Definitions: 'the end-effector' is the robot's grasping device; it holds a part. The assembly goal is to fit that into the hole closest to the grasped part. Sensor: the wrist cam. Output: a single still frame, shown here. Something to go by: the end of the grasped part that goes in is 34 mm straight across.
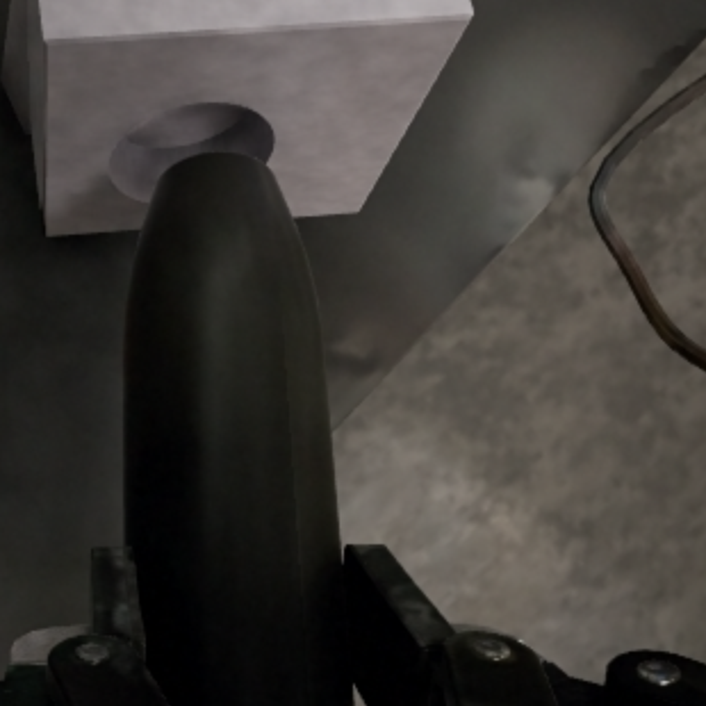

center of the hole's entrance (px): (190, 158)
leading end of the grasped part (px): (214, 183)
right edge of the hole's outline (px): (276, 139)
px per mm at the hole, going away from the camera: 2.6
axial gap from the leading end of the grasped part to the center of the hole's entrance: 11.9 mm
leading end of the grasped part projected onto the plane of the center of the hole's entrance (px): (205, 135)
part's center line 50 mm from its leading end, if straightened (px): (254, 407)

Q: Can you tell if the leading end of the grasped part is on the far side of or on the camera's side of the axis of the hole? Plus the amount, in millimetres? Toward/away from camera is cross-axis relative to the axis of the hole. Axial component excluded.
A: camera's side, 7.2 mm

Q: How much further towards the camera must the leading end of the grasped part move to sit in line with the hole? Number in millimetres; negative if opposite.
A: -7.2

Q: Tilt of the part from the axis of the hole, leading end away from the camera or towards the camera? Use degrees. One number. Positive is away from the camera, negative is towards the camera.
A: 2

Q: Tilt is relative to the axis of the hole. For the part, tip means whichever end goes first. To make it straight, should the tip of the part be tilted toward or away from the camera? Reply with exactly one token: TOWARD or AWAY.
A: TOWARD
